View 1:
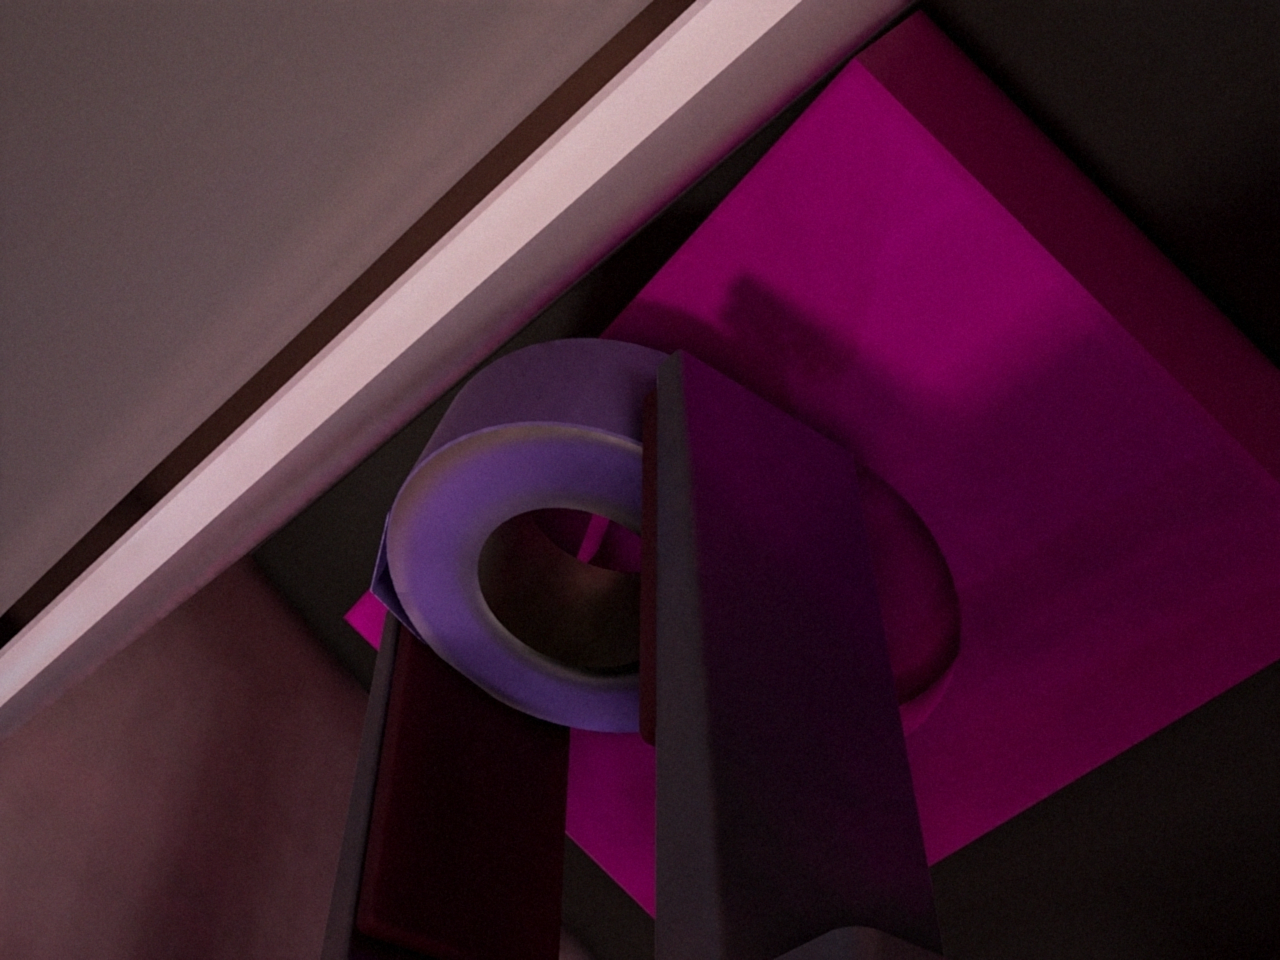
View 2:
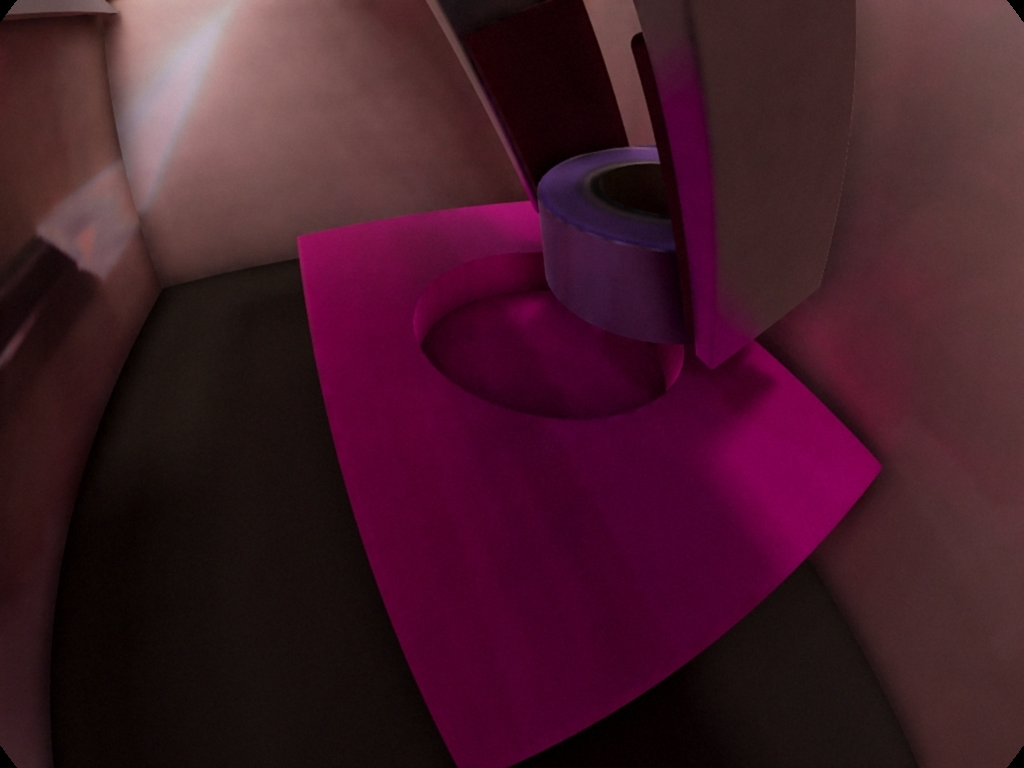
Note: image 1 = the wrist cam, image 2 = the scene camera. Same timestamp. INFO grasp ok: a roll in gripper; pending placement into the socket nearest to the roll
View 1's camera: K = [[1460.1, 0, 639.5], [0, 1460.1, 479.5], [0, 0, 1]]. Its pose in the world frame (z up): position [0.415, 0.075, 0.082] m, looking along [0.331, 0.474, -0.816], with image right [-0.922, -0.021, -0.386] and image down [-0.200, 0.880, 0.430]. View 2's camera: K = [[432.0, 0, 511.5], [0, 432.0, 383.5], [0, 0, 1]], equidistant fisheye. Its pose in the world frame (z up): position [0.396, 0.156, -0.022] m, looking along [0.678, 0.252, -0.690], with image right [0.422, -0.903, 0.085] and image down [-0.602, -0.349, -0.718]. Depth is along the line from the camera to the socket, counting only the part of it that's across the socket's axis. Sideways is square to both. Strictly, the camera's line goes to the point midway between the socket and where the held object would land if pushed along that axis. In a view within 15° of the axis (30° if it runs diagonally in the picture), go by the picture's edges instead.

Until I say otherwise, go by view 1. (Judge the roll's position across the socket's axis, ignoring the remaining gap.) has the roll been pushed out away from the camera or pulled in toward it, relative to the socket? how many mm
pulled in toward the camera, 4.1 mm
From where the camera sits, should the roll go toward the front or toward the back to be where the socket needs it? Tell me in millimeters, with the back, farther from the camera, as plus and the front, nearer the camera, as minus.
+4.1 mm
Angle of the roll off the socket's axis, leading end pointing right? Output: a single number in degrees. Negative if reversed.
-13
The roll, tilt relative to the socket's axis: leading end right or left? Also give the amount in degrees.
left, 13 degrees
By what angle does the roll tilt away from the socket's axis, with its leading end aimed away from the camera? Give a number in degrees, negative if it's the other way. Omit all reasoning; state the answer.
-3
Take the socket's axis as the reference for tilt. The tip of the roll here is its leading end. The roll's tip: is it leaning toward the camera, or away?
toward
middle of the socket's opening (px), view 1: (751, 602)
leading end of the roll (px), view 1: (601, 498)
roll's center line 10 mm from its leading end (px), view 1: (579, 550)
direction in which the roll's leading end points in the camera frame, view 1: [0.23, -0.59, 0.78]
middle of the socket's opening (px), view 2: (554, 310)
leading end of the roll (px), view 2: (658, 262)
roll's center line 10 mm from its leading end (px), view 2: (662, 217)
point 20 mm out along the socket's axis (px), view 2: (571, 205)
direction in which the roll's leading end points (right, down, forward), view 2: [0.13, 0.65, 0.75]
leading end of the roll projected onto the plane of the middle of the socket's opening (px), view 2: (648, 294)
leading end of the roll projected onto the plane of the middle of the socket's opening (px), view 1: (626, 470)
